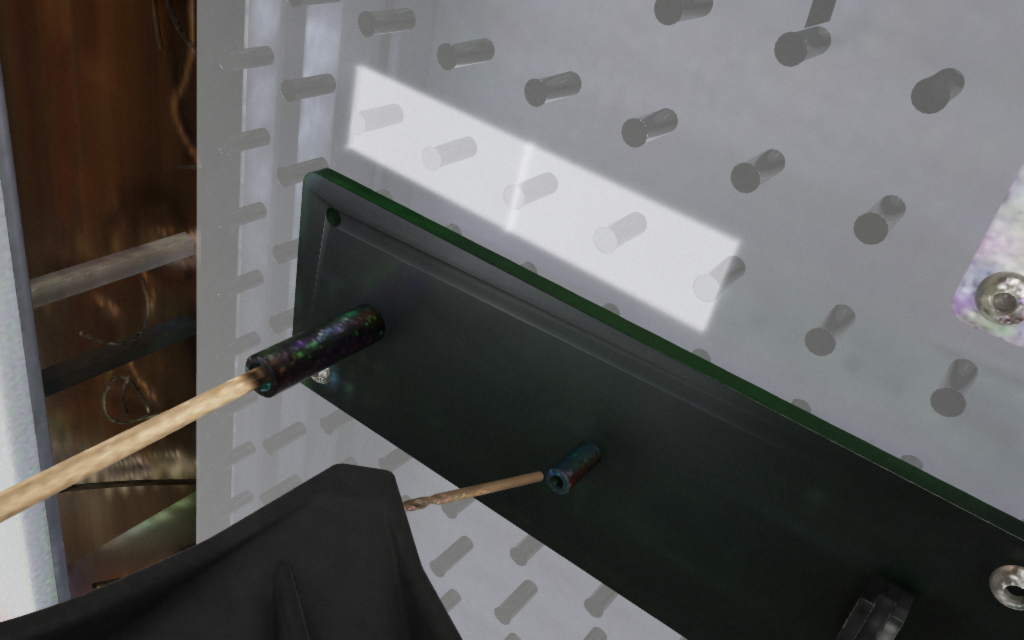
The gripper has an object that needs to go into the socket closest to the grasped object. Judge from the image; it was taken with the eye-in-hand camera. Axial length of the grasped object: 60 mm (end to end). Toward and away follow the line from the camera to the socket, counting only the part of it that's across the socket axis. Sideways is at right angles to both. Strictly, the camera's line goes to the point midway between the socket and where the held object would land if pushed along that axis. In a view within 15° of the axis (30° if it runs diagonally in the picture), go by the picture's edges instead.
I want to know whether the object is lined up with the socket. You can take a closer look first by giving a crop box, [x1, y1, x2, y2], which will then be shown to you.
[440, 430, 590, 580]
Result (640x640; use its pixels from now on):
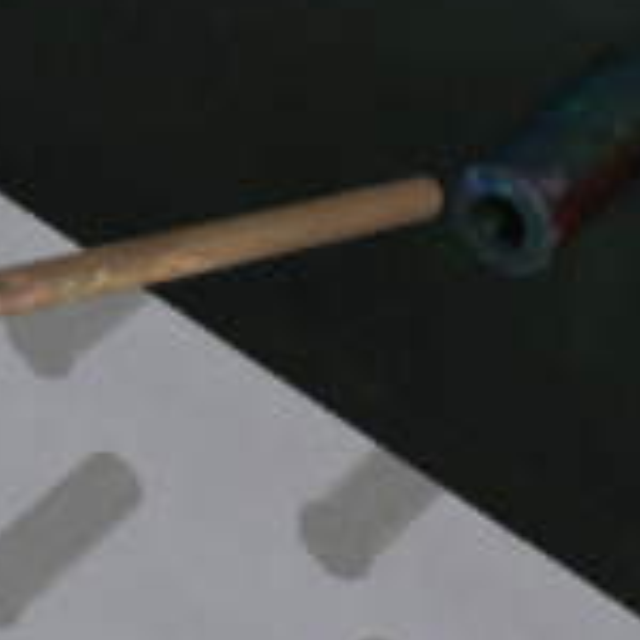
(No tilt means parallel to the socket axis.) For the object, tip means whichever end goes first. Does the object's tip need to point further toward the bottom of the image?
No
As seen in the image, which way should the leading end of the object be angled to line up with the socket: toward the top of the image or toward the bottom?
top
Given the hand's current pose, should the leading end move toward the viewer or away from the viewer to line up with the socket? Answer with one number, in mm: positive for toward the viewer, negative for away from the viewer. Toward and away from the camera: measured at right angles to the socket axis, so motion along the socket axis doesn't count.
0.9
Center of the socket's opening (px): [499, 222]
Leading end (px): [429, 196]
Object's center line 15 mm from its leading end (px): [219, 244]
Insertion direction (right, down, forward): [0.57, -0.34, 0.75]
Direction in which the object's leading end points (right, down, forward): [0.72, -0.04, 0.69]
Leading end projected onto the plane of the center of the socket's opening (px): [447, 180]
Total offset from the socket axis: 3.5 mm
